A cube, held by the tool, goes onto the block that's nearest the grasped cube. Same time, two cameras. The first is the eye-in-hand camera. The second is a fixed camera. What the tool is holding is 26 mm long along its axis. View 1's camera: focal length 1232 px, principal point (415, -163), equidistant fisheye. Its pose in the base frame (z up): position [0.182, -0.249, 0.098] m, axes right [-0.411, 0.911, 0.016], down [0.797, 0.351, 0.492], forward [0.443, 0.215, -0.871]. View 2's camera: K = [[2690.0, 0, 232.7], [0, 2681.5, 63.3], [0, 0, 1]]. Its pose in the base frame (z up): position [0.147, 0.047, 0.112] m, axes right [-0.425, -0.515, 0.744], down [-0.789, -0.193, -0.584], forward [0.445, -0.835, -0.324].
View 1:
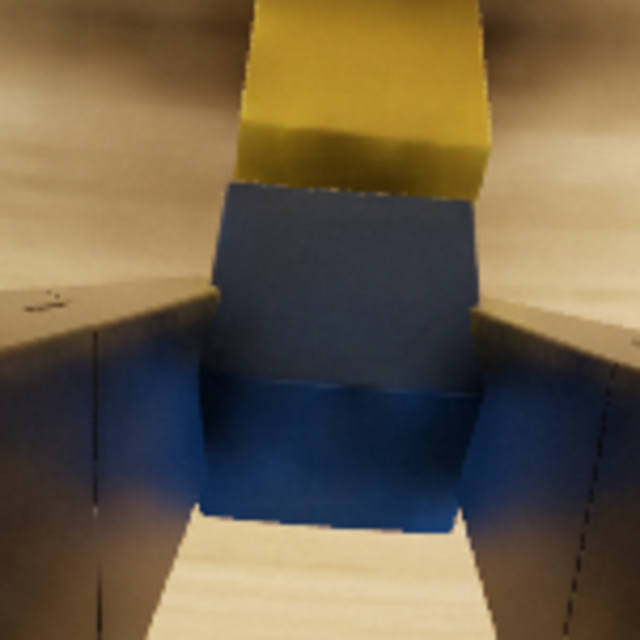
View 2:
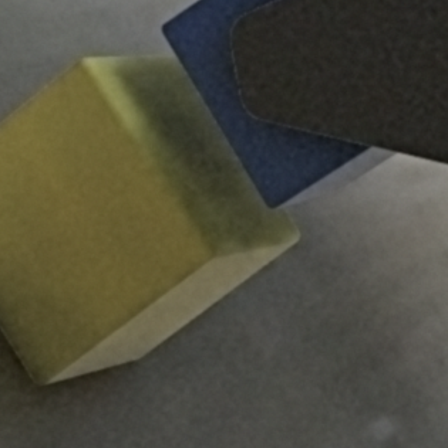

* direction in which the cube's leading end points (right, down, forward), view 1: [-0.01, -0.43, 0.90]

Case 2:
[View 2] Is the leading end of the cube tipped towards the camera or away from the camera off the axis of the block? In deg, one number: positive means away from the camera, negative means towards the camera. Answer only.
0
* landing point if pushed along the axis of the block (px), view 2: (202, 149)
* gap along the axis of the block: 7.6 mm
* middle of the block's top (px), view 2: (198, 147)
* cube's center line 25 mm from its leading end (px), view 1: (333, 456)
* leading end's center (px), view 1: (342, 270)
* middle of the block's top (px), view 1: (351, 221)
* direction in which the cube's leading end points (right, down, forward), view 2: [-0.79, 0.53, 0.32]
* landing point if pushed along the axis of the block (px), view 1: (344, 219)
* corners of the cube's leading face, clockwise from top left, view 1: (226, 176), (475, 197), (446, 350), (223, 332)
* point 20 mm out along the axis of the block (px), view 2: (329, 46)
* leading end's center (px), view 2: (251, 111)
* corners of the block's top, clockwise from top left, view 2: (82, 52), (182, 50), (306, 236), (215, 255)

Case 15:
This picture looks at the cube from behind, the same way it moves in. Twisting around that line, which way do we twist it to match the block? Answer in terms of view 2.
Clockwise.

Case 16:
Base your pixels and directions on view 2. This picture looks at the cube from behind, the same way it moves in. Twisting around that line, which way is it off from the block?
Counterclockwise.

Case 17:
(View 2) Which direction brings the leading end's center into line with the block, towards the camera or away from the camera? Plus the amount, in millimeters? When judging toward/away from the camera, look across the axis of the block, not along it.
towards, 0.7 mm

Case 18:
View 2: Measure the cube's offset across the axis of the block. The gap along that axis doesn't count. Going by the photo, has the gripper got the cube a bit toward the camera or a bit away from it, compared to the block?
A bit away from the camera, 0.7 mm.
